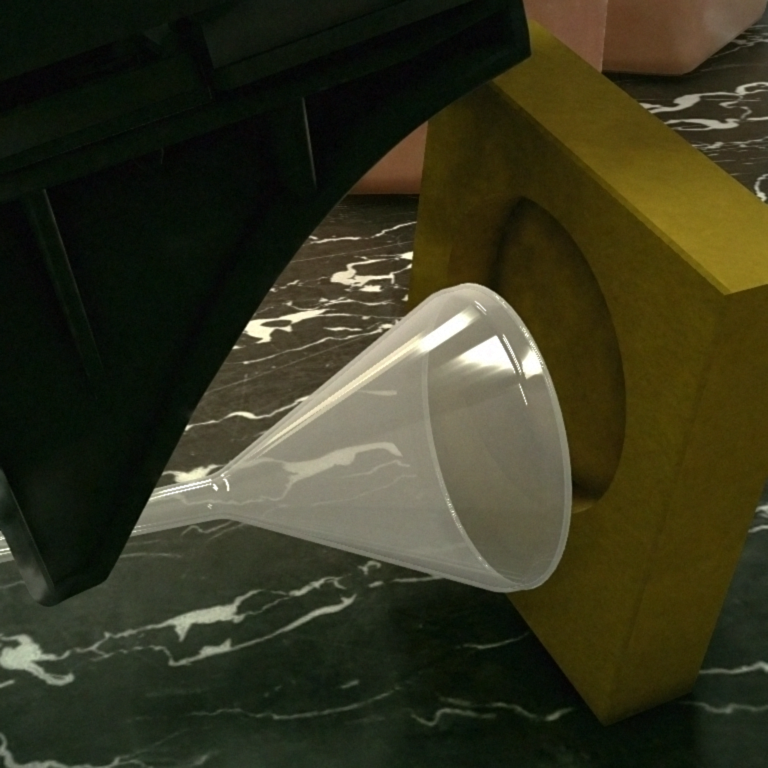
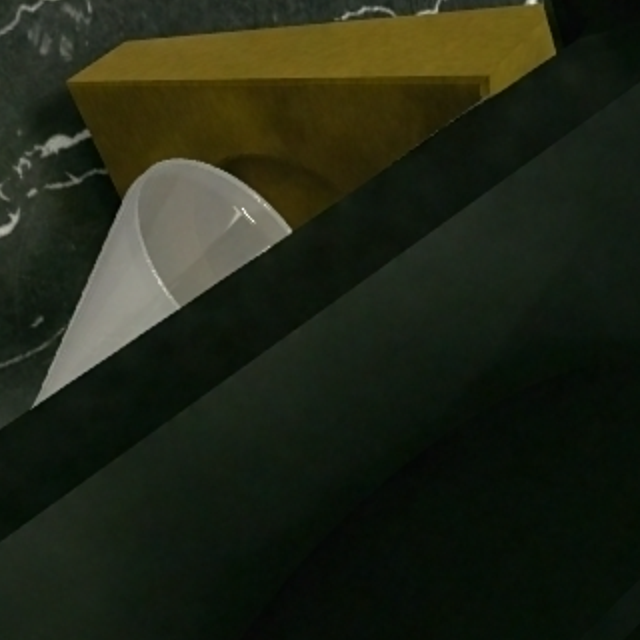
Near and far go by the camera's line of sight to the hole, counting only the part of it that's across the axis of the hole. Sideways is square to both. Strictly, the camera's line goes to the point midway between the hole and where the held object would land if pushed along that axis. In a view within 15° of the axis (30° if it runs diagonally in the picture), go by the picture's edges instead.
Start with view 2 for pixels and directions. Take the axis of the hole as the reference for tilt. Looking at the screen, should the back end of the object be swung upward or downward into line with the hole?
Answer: downward

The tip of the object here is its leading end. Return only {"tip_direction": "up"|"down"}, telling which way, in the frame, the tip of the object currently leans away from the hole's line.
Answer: {"tip_direction": "down"}

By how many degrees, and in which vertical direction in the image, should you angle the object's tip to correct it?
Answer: 2.3° up

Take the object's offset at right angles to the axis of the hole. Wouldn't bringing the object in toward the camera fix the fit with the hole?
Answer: Yes

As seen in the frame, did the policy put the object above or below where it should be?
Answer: Above

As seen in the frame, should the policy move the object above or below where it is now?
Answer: Below

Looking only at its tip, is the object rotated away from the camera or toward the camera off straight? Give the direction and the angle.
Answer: Away from the camera, 3.2°

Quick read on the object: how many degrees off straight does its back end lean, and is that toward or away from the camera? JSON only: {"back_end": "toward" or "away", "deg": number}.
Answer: {"back_end": "toward", "deg": 3.2}

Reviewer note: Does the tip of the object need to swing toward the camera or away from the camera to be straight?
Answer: The tip needs to swing 3.2° toward the camera.
